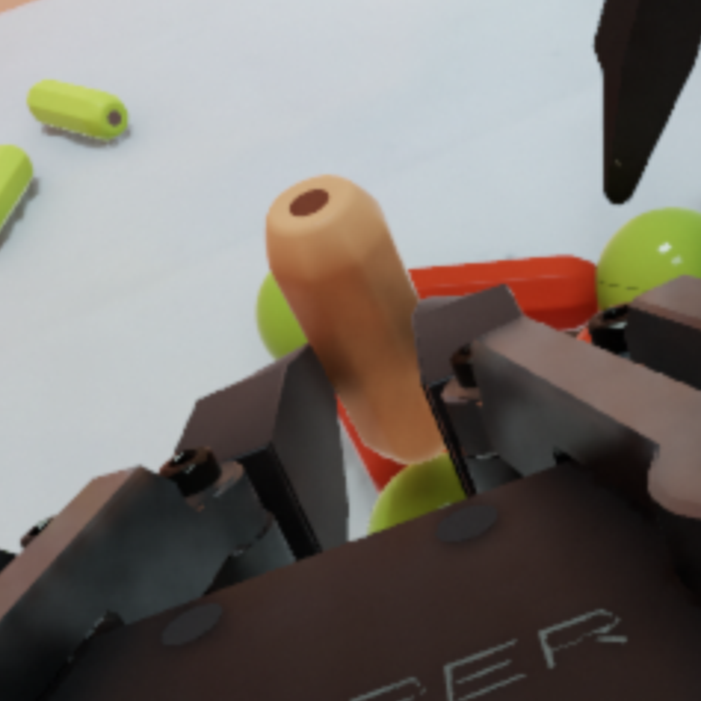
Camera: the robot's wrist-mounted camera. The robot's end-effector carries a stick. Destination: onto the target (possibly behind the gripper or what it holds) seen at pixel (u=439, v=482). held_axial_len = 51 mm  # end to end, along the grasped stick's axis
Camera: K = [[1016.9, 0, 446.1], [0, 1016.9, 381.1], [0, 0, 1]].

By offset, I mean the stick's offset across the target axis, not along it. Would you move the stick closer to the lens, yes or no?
Yes
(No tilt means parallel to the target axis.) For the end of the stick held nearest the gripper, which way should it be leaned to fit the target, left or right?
right
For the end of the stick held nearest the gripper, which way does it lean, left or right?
left
